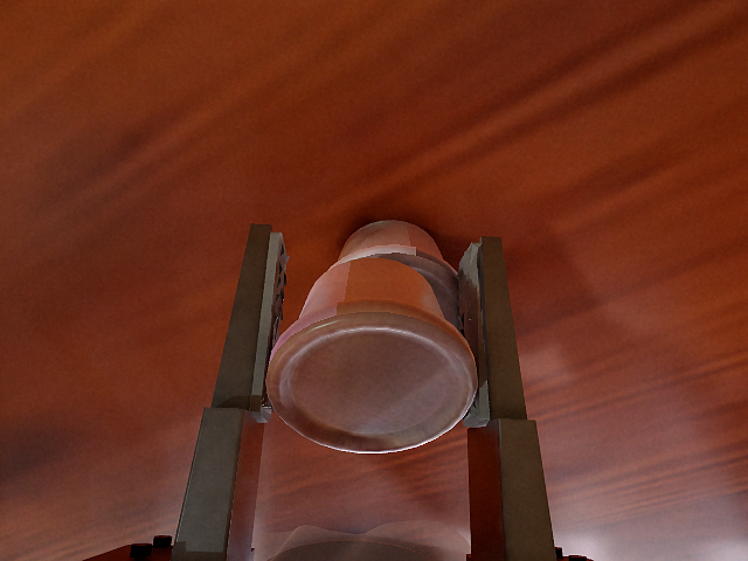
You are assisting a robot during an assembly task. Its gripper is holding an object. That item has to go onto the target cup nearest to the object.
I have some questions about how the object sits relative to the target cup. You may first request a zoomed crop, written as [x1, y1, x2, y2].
[170, 60, 580, 470]
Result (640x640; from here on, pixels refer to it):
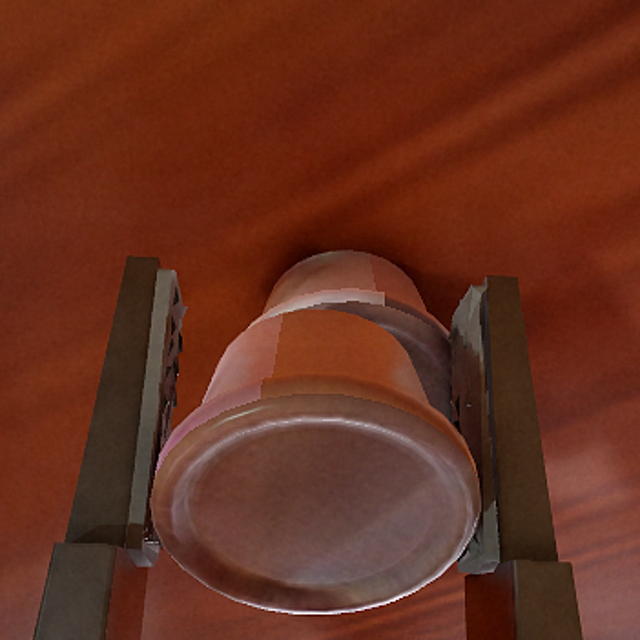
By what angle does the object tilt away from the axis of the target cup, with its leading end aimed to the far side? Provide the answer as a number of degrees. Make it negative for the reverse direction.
1
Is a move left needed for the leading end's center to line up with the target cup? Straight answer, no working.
No
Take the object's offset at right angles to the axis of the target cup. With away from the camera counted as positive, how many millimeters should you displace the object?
11.2 mm
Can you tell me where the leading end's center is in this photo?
(315, 387)
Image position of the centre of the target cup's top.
(345, 405)
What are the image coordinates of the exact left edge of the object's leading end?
(214, 388)
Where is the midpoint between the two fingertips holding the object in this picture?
(320, 296)
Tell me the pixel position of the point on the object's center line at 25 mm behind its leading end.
(315, 518)
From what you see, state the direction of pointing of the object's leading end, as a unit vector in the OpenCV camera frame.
[0.00, -0.61, 0.79]
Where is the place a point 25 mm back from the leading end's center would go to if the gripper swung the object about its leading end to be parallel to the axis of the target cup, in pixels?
(312, 519)
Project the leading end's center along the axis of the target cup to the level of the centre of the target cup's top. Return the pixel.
(316, 353)
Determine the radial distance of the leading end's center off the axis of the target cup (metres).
0.0122 m
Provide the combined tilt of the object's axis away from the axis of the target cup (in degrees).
1°
